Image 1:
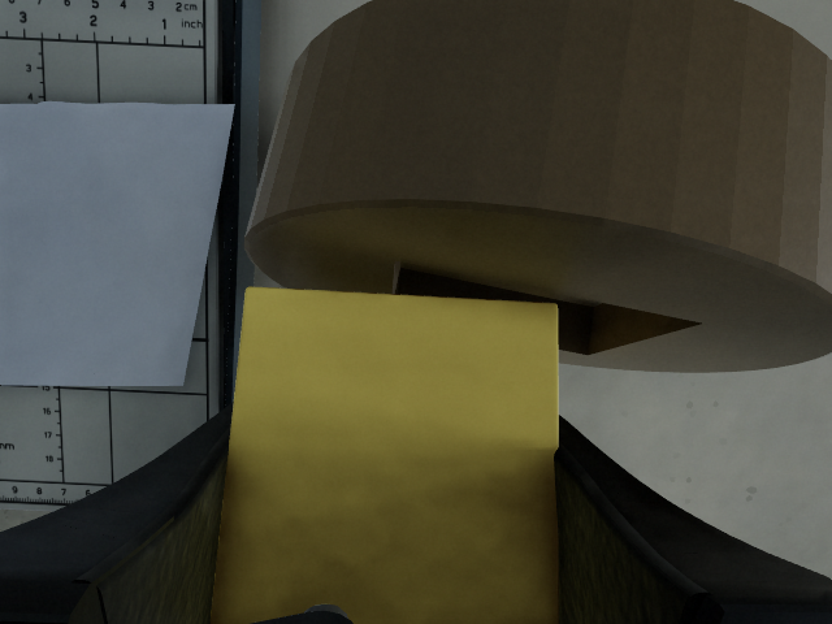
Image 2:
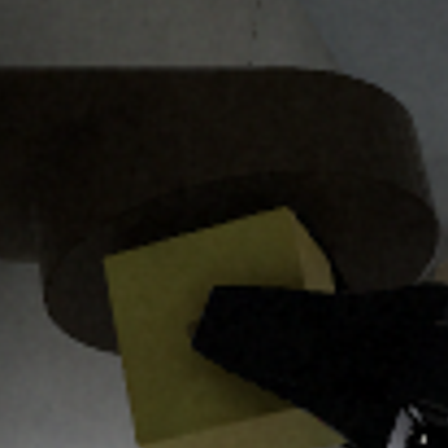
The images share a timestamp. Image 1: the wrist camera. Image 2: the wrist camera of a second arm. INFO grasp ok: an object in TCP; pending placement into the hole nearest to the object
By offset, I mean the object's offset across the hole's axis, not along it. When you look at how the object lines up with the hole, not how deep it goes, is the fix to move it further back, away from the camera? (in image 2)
Yes
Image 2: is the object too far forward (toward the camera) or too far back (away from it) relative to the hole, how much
too far forward, 27 mm
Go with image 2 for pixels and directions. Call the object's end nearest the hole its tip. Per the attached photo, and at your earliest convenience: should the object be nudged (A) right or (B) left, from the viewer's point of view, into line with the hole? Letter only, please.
A
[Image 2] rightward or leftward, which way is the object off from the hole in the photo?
leftward
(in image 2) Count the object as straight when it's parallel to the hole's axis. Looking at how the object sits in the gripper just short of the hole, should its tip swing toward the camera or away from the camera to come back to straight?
Its tip should swing 8.7° away from the camera.
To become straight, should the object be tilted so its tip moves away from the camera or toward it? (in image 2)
It should be tilted so its tip moves away from the camera.
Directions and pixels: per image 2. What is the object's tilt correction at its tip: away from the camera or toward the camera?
The tip needs 8.7° away from the camera.
